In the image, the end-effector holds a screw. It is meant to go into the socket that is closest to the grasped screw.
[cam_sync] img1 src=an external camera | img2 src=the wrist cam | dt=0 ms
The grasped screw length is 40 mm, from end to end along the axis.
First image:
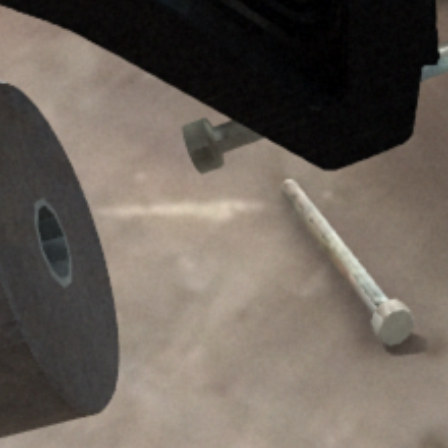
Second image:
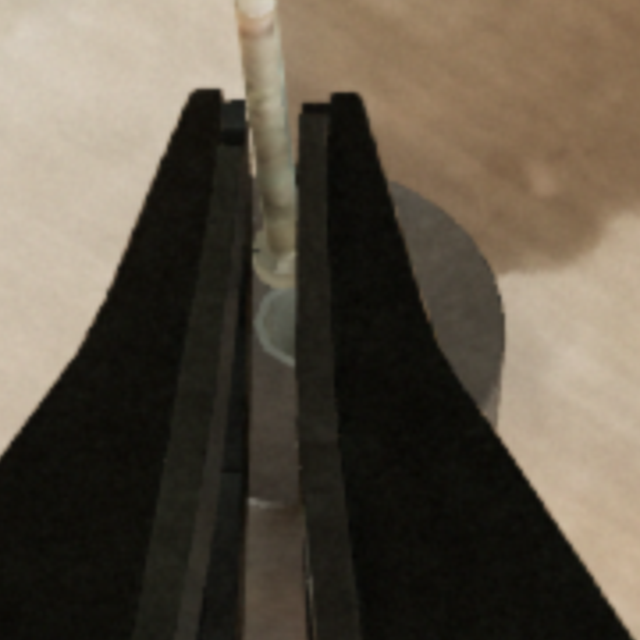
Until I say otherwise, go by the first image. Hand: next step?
Swing the screw's back end 3° toward the bottom of the picture, pivoting on its leading end. Shift the screw 5.9 mm toward the bottom of the picture and 2.9 mm further from the camera. Then slide it straight in.
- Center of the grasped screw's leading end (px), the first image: [191, 149]
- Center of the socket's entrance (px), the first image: [53, 242]
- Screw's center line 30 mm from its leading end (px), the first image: [442, 58]
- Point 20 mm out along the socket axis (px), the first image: [203, 197]
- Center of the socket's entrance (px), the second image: [308, 321]
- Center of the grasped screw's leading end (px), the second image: [286, 262]
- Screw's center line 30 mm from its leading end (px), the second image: [263, 77]
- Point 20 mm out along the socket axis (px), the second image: [302, 216]
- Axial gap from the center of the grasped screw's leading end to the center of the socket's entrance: 21.0 mm
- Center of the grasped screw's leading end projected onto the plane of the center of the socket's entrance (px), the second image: [294, 372]
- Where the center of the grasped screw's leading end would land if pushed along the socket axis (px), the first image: [33, 200]
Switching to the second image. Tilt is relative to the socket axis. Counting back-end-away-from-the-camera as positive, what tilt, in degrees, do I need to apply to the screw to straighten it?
2 degrees
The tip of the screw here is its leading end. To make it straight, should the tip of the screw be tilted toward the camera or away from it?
The tip should be tilted 2° toward the camera.
